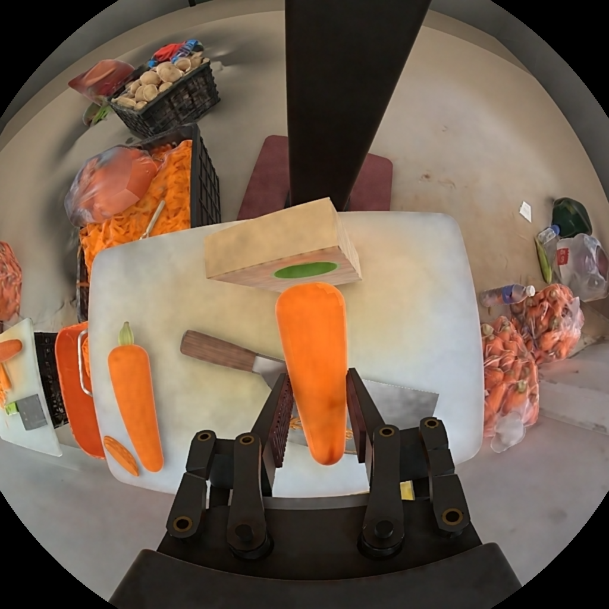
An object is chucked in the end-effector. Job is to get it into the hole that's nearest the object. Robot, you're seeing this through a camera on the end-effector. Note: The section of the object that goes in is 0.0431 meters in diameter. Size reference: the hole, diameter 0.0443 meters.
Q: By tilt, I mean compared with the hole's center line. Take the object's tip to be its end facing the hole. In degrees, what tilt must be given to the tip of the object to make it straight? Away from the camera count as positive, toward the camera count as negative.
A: +8°

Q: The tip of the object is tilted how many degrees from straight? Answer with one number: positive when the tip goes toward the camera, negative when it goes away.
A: +8°

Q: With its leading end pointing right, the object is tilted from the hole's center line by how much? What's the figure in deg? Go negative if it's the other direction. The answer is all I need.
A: 1

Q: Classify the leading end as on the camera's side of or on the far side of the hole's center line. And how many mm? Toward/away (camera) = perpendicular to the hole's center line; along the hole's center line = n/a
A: Unclear from this view: somewhere between 18.0 mm to the camera's side and 4.0 mm to the camera's side. A closer look or another angle would help.

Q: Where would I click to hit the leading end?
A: (307, 283)

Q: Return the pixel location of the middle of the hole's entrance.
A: (305, 271)

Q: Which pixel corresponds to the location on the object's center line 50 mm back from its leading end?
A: (316, 357)

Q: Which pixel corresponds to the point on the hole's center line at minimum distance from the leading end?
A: (307, 285)

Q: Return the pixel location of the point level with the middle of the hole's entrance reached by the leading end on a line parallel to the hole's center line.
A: (305, 268)

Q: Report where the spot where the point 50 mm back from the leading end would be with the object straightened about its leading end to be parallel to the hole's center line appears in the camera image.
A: (318, 359)
